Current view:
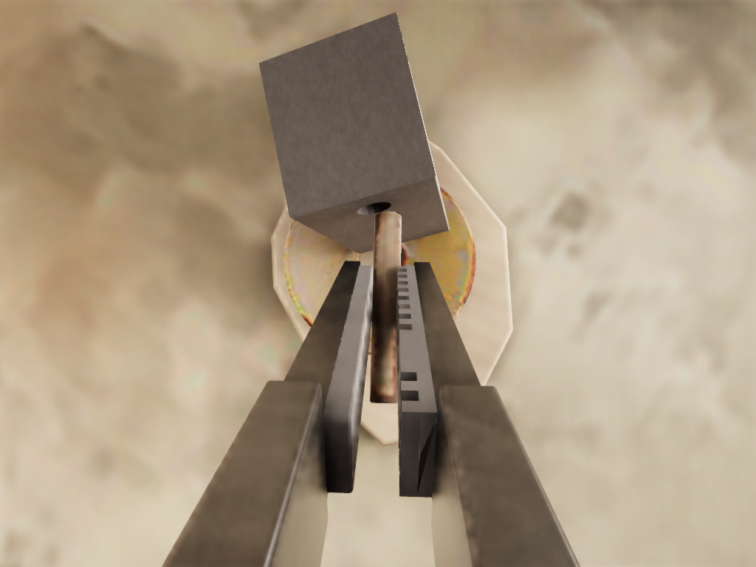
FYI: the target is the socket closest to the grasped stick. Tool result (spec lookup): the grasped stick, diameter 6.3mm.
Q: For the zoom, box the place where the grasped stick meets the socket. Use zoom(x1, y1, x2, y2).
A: zoom(300, 190, 500, 390)
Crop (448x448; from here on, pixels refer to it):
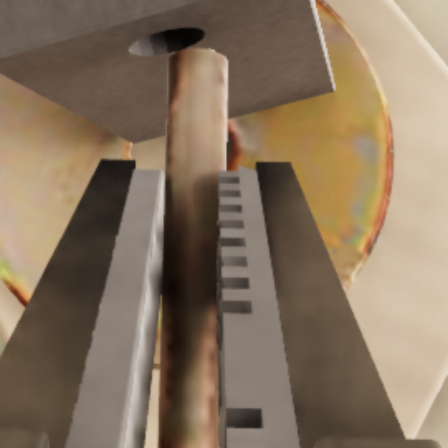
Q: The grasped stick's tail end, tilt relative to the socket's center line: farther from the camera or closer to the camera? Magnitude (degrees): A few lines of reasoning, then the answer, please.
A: If it were straight, the grasped stick would be seen about 75° from end-on
It's seen about 66° from end-on
Its tail end leans 75 - 66 = 9° closer to the camera, so its leading end points farther from the camera
=> 9° closer
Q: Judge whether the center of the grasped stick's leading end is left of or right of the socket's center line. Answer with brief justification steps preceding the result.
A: Leading end at [197, 58], socket at [167, 42]
Gap along the axis ≈ 3.4 mm
Pushed straight in, it lands at [190, 28]
Its miss has a component of 26.1 px right
Scale that way ≈ 9.15 px/mm
Offset = 26.1 / 9.15 = 2.9 mm
=> Right
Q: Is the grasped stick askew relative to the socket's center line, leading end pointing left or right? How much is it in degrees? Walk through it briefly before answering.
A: Leading end at [197, 58]
30 mm back along its center line: [192, 338]
If it were straight, that would be at [260, 333]
The difference has a component of 66.1 px left
At about 9.84 px/mm, that's 66.1 / 9.84 = 6.7 mm
Its tail end leans asin(6.7 / 30) = 13° that way, so its leading end points right
=> 13° right
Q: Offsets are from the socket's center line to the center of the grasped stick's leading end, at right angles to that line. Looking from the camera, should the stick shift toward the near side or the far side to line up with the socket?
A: Far side
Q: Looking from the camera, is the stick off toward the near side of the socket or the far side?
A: Near side
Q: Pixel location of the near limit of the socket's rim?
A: [163, 30]
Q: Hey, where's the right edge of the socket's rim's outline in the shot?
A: [205, 33]
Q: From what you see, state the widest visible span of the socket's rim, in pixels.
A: 78
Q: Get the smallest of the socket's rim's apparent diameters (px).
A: 22
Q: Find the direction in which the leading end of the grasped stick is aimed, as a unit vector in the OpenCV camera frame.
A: [0.02, -0.97, 0.25]
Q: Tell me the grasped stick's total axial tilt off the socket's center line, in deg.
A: 16
